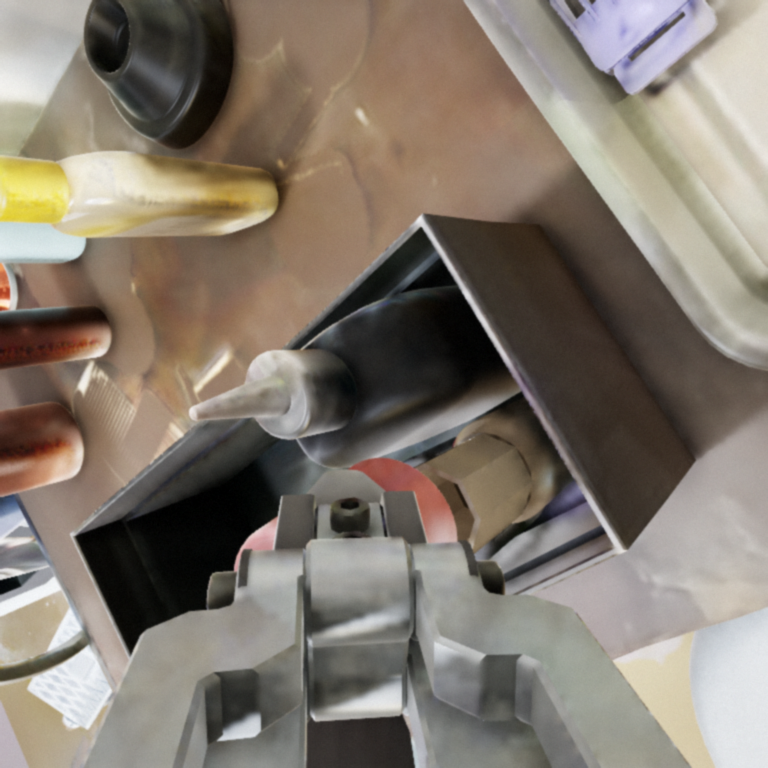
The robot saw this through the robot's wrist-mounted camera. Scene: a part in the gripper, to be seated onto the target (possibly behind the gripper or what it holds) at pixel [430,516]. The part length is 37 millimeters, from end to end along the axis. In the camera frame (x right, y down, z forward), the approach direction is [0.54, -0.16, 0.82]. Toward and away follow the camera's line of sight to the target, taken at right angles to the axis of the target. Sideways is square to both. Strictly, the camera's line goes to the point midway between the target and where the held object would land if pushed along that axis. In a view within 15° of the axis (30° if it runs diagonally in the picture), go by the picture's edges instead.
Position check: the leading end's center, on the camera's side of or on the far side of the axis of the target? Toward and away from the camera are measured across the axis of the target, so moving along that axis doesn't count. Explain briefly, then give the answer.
Leading end at (393, 523), target at (430, 516)
Gap along the axis ≈ 16.6 mm
Pushed straight on, it lands at (430, 500)
Its miss has a component of 7.8 px towards the camera
Scale that way ≈ 3.35 px/mm
Offset = 7.8 / 3.35 = 2.3 mm
=> camera's side

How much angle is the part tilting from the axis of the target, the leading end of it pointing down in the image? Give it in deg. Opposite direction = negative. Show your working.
Leading end at (393, 523)
10 mm back along its center line: (370, 542)
If it were straight, that would be at (368, 538)
The difference has a component of 4.1 px down in the image
At about 4.8 px/mm, that's 4.1 / 4.8 = 0.9 mm
Its rear end leans asin(0.9 / 10) = 5° that way, so its leading end points up in the image
=> -5
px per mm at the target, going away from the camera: 3.3
